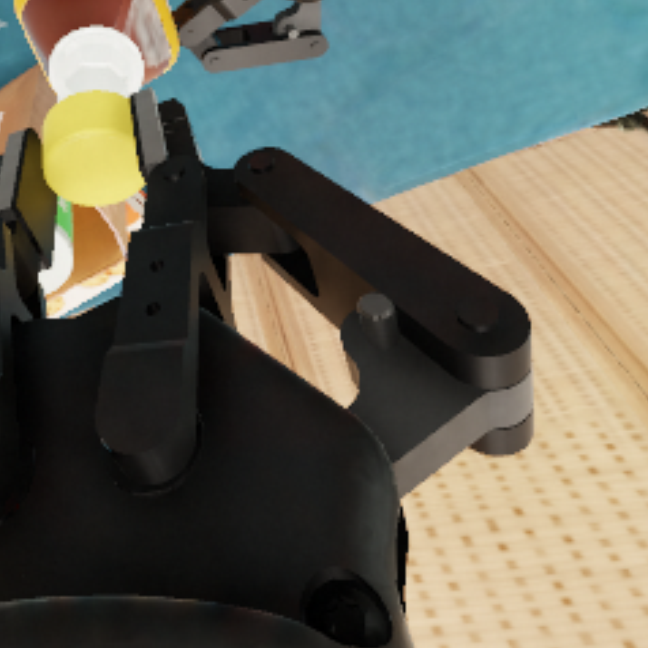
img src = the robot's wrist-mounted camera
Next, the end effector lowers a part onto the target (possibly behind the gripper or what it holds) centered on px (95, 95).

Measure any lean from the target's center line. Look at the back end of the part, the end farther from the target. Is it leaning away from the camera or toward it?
Away
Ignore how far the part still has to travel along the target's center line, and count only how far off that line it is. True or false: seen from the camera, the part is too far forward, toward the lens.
False
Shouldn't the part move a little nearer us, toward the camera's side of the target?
Yes
